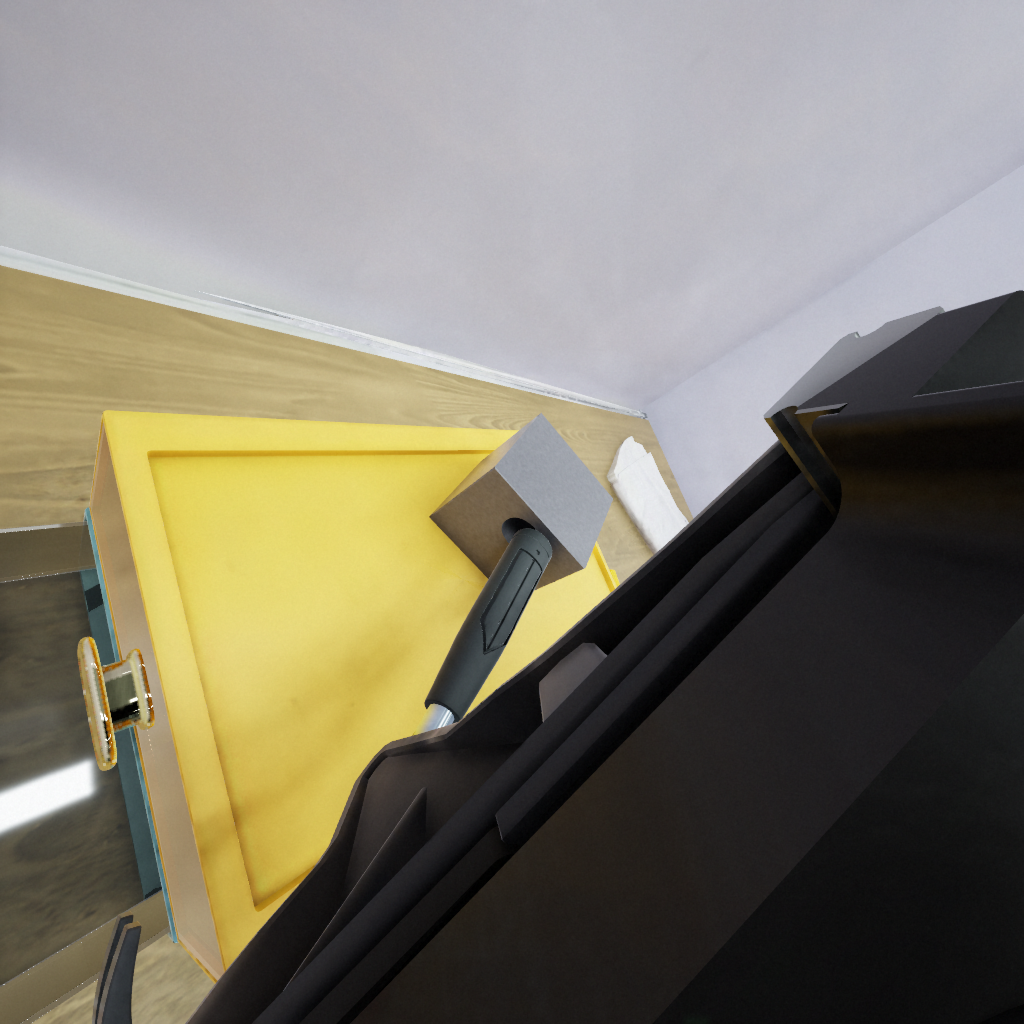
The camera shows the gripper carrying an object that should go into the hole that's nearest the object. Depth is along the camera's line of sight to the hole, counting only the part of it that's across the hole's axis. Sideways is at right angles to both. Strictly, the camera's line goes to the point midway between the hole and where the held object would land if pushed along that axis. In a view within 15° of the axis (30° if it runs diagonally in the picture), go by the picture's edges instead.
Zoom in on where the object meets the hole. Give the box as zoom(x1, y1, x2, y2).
zoom(440, 470, 640, 670)
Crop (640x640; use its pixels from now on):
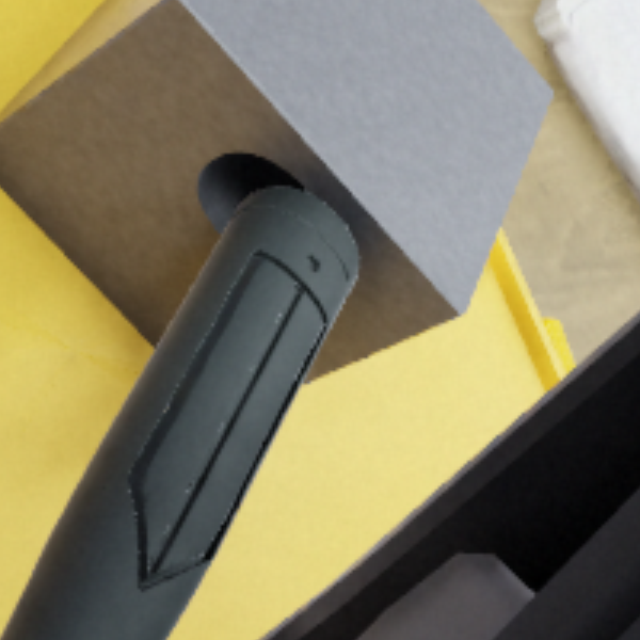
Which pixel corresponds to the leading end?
[303, 232]
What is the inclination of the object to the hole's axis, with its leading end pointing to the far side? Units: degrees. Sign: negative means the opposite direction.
0
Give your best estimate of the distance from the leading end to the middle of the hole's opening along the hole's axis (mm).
0.8
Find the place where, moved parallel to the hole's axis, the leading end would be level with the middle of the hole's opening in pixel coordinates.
[305, 228]
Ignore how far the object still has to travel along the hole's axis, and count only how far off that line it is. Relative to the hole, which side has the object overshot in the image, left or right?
Right
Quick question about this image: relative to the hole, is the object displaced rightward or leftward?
It's displaced rightward.
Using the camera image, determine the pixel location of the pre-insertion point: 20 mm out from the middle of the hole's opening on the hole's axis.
[207, 310]
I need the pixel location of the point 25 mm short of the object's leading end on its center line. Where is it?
[234, 355]
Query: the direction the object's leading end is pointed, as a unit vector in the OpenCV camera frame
[0.37, -0.55, 0.75]
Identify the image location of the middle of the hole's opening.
[265, 216]
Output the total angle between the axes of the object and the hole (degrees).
1
